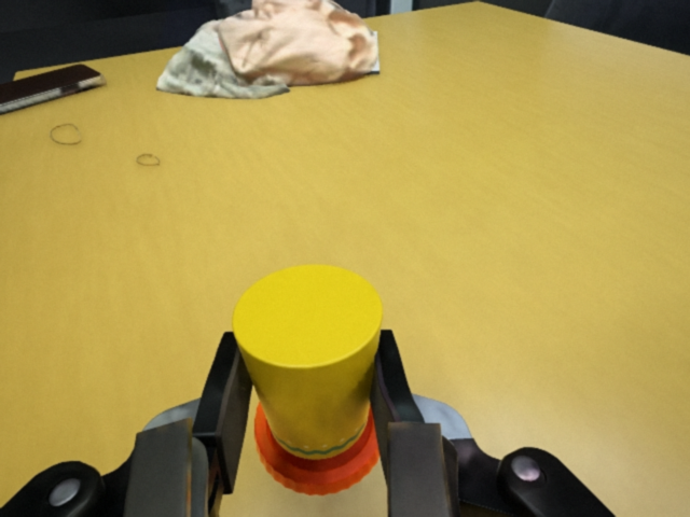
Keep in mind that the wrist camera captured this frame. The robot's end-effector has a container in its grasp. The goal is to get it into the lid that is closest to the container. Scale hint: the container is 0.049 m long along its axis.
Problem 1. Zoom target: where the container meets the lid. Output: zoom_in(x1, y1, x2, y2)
zoom_in(140, 187, 470, 517)
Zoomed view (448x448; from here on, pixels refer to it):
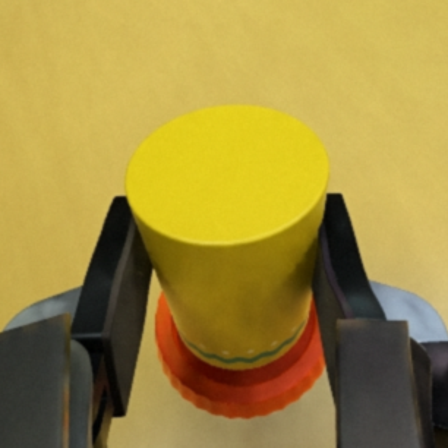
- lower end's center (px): (242, 304)
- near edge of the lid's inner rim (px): (255, 383)
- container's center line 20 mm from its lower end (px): (237, 254)
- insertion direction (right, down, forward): [0.03, 0.73, 0.68]
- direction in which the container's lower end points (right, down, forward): [0.03, 0.82, 0.58]
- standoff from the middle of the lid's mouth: 6.9 mm
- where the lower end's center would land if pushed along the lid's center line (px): (244, 317)
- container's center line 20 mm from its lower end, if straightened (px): (236, 263)

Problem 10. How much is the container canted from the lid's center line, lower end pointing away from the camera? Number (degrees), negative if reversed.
-7

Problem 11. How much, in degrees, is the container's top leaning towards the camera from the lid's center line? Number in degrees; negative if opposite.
-7

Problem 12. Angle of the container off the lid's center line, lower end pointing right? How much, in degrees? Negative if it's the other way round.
-2

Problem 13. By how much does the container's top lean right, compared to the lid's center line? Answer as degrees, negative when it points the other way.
2

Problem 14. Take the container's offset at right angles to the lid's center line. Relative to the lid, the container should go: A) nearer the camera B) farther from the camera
B

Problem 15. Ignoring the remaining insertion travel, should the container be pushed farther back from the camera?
Yes.
